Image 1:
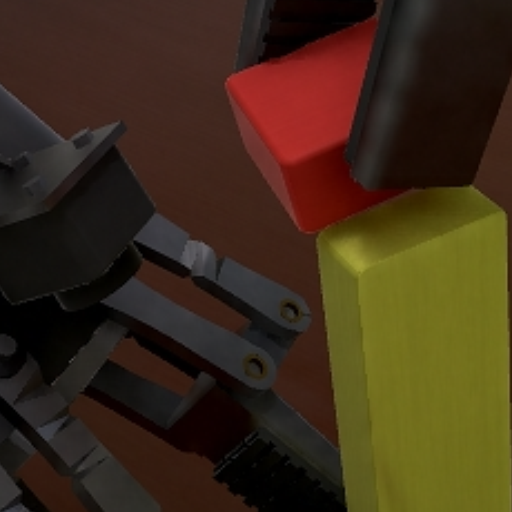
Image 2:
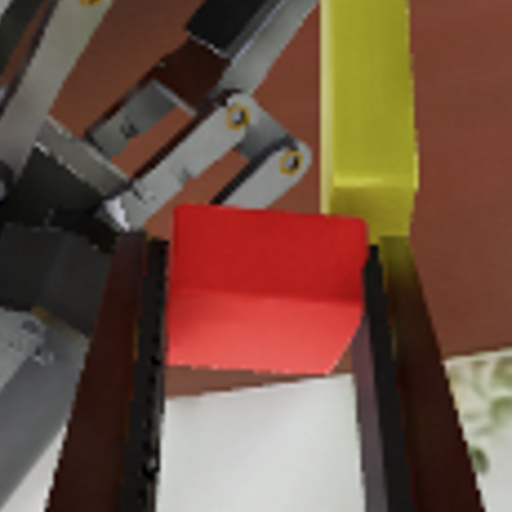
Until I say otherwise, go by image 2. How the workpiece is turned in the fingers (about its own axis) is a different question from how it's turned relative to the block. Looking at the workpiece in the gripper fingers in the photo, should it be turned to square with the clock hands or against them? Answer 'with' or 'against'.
against

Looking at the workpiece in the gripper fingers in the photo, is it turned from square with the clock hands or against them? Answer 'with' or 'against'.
with

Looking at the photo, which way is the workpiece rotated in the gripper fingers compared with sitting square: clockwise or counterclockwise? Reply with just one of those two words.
clockwise

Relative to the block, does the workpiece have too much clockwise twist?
Yes.

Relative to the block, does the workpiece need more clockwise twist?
No.

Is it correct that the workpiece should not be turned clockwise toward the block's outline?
Yes

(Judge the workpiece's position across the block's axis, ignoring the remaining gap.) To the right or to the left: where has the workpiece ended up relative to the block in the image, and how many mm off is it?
To the left, 17 mm

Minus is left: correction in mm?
17 mm

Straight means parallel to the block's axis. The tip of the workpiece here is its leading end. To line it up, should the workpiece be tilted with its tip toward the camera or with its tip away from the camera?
Tilt it 9° with its tip away from the camera.

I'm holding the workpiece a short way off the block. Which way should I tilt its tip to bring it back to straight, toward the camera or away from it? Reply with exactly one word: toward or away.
away

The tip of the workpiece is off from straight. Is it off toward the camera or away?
toward
